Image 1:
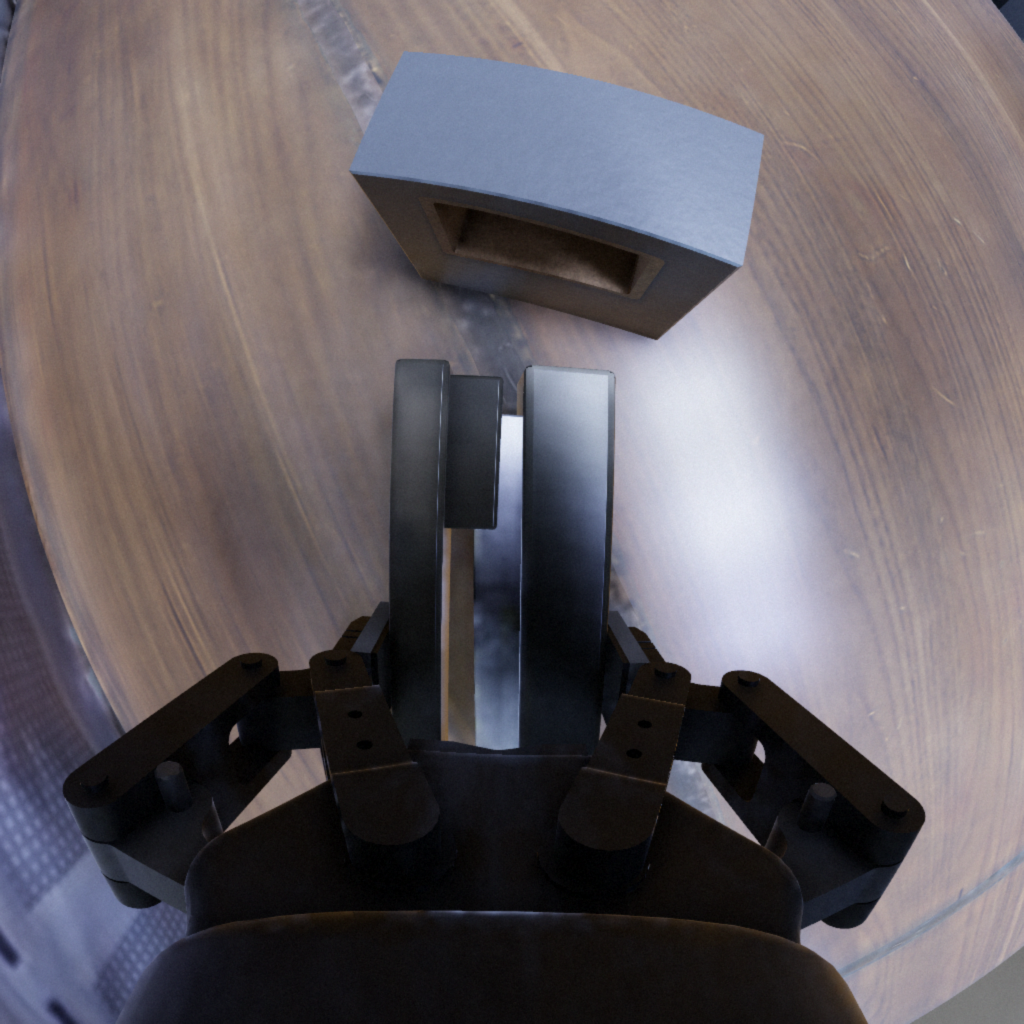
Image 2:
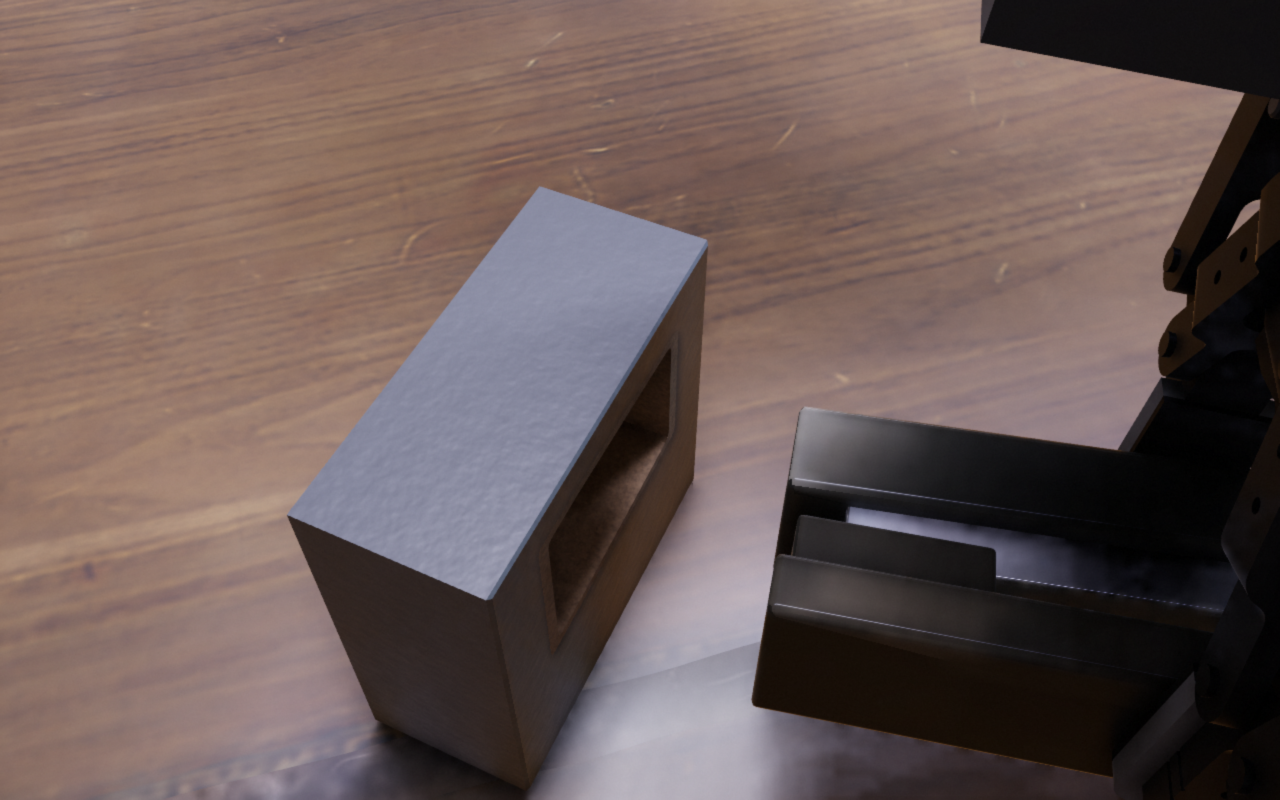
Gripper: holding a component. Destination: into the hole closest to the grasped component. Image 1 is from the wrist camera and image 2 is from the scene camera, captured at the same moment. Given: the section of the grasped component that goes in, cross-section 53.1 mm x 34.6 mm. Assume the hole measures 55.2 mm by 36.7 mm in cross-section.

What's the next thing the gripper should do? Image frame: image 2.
Tilt the component's back end 11° toward the bottom of the picture and 7° toward the viewer, pivoting on its leading end. Roll it 5° anticlockwise, as seen from its back end. Then slide it straight in.
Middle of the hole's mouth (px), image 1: (540, 251)
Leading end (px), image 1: (505, 371)
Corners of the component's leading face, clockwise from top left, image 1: (394, 357), (619, 369), (590, 385), (414, 377)
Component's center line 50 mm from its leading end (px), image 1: (496, 560)
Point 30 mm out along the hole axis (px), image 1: (511, 352)
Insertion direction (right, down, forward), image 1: [0.27, -0.96, -0.12]
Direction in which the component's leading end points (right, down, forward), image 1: [0.05, -0.99, -0.12]
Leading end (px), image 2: (776, 548)
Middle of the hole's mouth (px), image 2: (615, 486)
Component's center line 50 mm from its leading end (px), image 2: (1033, 594)
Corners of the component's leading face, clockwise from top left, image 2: (802, 394), (766, 609), (749, 708), (783, 501)
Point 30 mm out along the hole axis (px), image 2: (750, 539)
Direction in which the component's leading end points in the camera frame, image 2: [-0.98, -0.16, 0.13]
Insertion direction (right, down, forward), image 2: [-0.91, -0.33, 0.26]
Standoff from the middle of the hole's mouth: 35 mm
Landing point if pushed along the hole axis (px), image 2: (615, 485)
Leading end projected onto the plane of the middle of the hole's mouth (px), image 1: (540, 250)
